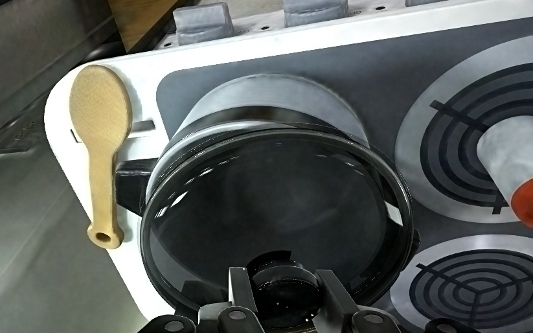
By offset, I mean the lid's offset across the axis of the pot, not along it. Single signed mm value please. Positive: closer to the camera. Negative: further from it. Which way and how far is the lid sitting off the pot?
18.2
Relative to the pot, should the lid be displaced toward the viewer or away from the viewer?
Away from the viewer
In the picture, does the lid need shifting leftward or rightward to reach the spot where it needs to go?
It needs shifting leftward.
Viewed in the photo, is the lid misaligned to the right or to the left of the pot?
Right
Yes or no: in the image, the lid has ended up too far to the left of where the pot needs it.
No
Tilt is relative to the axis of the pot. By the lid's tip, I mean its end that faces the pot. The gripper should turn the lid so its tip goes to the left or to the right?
So the tip goes to the right.
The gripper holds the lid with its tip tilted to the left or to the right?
The tip is tilted to the left.
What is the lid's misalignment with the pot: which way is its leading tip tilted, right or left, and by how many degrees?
Left, 12 degrees
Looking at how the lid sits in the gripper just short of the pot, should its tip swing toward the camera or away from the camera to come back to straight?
Its tip should swing 3° toward the camera.
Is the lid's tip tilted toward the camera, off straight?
No.
